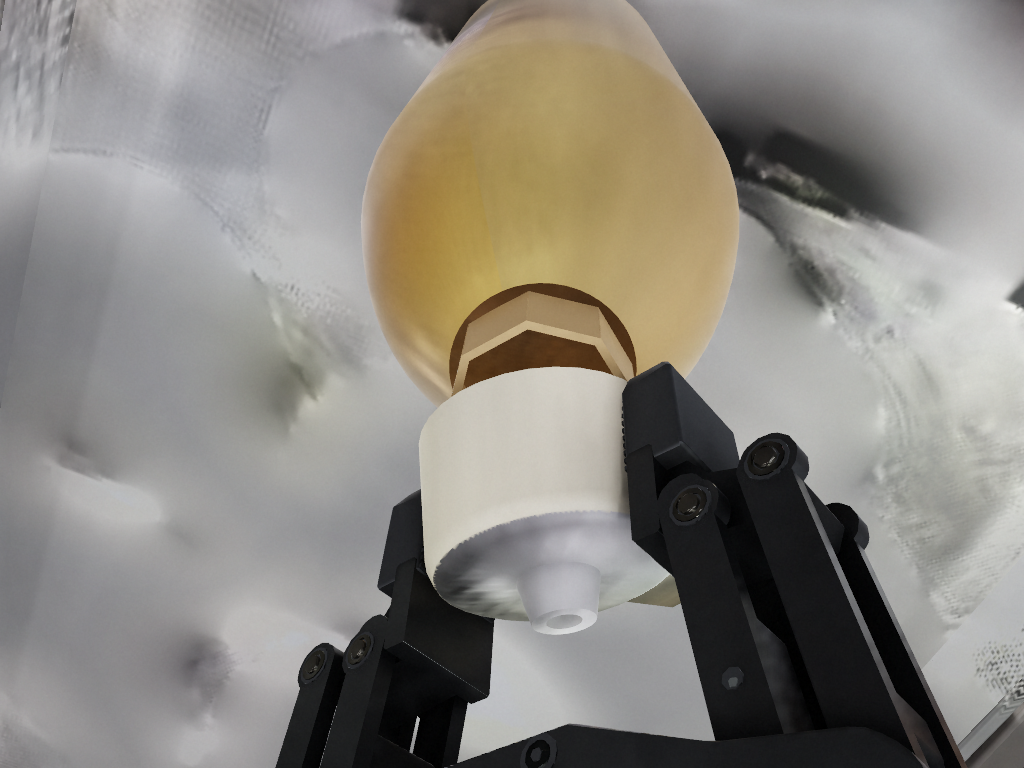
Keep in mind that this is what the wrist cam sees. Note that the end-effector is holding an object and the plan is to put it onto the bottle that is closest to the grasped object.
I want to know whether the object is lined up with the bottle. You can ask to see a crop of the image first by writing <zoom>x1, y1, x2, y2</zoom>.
<zoom>350, 190, 810, 650</zoom>
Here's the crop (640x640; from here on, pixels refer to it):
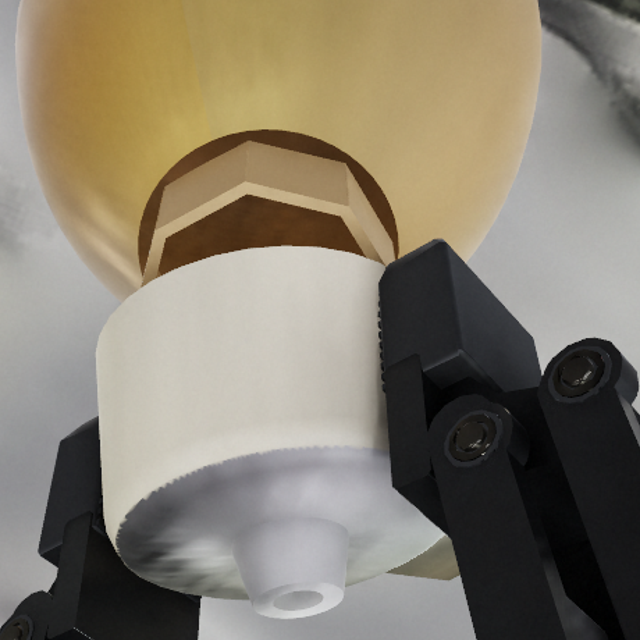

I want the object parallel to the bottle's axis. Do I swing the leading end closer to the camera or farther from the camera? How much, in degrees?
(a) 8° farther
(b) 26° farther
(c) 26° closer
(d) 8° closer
b

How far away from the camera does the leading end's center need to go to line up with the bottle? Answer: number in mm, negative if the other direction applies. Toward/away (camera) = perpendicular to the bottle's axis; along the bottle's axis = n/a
0

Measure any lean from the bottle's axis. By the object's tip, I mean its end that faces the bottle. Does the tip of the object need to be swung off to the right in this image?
Yes.

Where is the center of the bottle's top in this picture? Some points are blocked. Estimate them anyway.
(265, 304)

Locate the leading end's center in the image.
(261, 338)

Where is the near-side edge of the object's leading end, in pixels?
(278, 235)

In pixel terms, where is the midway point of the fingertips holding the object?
(283, 368)

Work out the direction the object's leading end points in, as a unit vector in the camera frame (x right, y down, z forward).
[-0.09, -0.80, 0.60]

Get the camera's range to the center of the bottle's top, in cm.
15.1 cm

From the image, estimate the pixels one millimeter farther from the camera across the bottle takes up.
7.5

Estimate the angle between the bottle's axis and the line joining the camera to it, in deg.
28°

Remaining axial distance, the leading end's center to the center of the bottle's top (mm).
8 mm

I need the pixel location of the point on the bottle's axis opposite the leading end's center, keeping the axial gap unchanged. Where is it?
(263, 339)

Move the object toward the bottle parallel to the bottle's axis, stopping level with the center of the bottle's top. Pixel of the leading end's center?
(262, 303)

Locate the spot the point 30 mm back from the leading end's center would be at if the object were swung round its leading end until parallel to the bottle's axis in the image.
(253, 503)
